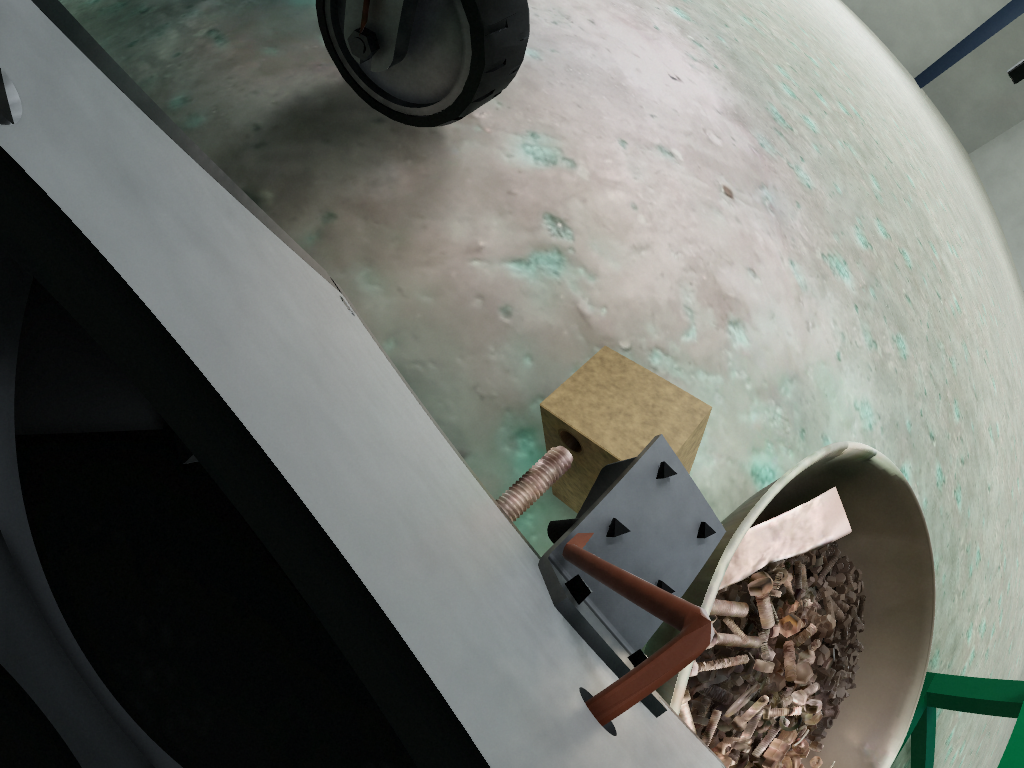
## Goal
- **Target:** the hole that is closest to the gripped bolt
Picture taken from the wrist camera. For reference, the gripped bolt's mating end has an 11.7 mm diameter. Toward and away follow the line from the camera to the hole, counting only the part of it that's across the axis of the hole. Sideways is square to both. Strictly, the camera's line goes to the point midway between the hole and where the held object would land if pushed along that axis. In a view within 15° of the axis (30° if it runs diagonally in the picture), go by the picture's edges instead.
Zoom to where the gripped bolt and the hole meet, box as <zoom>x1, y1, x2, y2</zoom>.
<zoom>490, 390, 610, 510</zoom>
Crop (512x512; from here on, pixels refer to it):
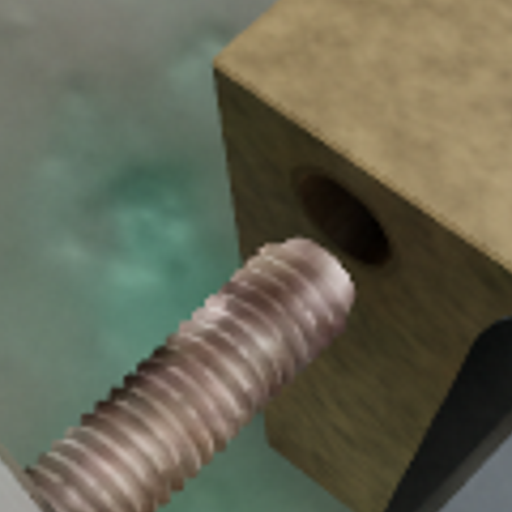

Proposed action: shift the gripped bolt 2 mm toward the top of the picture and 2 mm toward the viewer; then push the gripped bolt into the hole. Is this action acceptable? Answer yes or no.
No. That move goes the wrong way. Swing the gripped bolt's back end 3° away from the viewer, pivoting on its leading end. Shift the gripped bolt 2 mm toward the top of the picture and 2 mm away from the viewer. Then slide it straight in.
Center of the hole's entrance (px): [344, 220]
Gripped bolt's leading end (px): [320, 272]
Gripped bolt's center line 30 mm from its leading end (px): [111, 472]
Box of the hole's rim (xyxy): [299, 173, 391, 267]
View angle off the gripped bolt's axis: 65°
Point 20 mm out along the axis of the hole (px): [210, 350]
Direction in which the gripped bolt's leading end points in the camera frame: [0.70, -0.57, 0.43]
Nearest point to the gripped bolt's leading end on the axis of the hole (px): [300, 263]
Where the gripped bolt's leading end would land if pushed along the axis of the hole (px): [365, 228]
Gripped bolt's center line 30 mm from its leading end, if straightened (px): [108, 475]
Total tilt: 3°
